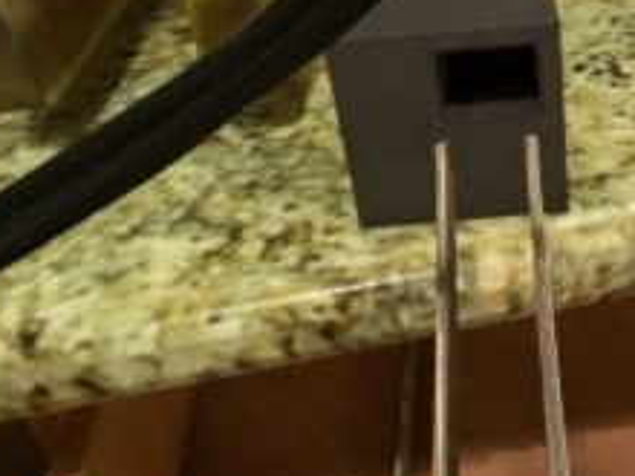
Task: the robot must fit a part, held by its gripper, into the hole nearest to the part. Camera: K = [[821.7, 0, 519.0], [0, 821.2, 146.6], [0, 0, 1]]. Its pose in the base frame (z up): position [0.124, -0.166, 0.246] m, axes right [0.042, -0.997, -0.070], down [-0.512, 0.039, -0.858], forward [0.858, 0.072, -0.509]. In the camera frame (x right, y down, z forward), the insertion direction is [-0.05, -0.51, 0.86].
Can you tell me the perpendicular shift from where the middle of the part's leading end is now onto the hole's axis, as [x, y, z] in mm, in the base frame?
[0.1, -1.2, 6.4]

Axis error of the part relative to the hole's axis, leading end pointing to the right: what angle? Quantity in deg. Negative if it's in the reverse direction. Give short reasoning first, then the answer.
Leading end at (489, 160)
50 mm back along its center line: (496, 330)
If it were straight, that would be at (494, 290)
The difference has a component of 0.4 px to the right
At about 4.86 px/mm, that's 0.4 / 4.86 = 0.1 mm
Its rear end leans asin(0.1 / 50) = 0° that way
Answer: 0

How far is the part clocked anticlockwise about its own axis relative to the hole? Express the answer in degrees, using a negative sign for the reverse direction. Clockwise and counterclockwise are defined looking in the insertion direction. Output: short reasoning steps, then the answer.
Across its leading end, its midline runs from (440, 164) to (537, 157)
Matched to the hole, that would run from (440, 164) to (537, 157)
So it's rolled about 0°
Answer: 0

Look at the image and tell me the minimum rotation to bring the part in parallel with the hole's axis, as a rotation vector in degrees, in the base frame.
[-1, 14, 1]

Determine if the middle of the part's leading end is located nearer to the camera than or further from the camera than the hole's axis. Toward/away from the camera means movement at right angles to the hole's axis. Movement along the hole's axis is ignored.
further

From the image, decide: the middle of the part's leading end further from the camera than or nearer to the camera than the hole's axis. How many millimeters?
further, 6.5 mm

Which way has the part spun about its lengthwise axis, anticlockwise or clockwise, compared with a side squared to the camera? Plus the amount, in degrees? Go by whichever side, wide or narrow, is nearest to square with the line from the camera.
anticlockwise, 3°

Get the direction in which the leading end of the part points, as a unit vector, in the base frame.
[0.97, 0.08, 0.25]

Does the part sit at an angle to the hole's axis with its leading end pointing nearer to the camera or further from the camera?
nearer

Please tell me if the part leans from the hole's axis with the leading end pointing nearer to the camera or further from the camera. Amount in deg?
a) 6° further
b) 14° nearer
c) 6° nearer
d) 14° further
b

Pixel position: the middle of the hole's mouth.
(489, 84)

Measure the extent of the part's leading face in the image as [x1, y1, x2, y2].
[436, 132, 538, 188]

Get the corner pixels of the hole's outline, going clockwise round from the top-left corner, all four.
(433, 52), (537, 43), (541, 114), (443, 122)

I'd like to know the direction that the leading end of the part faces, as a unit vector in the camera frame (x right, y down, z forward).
[-0.06, -0.70, 0.71]

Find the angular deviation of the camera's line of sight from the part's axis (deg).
46°

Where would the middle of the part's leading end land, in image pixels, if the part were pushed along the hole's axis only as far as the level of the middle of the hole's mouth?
(486, 104)
